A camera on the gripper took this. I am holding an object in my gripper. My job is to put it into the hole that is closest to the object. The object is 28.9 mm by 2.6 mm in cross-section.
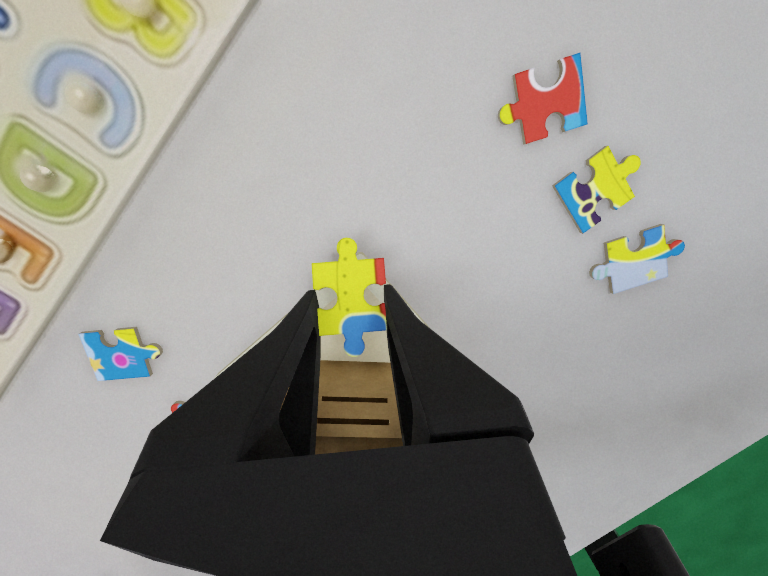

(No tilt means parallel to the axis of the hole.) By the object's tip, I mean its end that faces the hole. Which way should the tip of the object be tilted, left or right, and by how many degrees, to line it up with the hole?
Left, 6.6 degrees
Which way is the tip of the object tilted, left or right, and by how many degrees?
Right, 6.6 degrees
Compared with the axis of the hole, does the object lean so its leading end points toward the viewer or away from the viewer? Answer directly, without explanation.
toward
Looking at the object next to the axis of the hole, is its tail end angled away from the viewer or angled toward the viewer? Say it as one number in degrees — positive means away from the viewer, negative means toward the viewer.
22.0
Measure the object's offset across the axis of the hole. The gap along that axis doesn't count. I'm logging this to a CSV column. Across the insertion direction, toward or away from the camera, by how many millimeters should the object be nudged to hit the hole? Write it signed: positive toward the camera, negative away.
4
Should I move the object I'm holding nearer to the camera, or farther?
I should move it nearer.
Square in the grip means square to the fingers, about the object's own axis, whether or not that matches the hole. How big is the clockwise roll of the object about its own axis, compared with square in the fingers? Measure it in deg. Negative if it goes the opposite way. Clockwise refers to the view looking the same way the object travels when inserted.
0.4
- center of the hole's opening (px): (353, 421)
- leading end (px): (355, 356)
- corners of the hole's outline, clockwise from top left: (317, 417), (389, 419), (389, 425), (315, 423)
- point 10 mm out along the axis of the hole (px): (354, 400)
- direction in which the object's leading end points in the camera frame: [0.08, 0.99, -0.07]
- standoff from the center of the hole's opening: 28 mm
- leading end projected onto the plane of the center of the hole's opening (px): (352, 415)
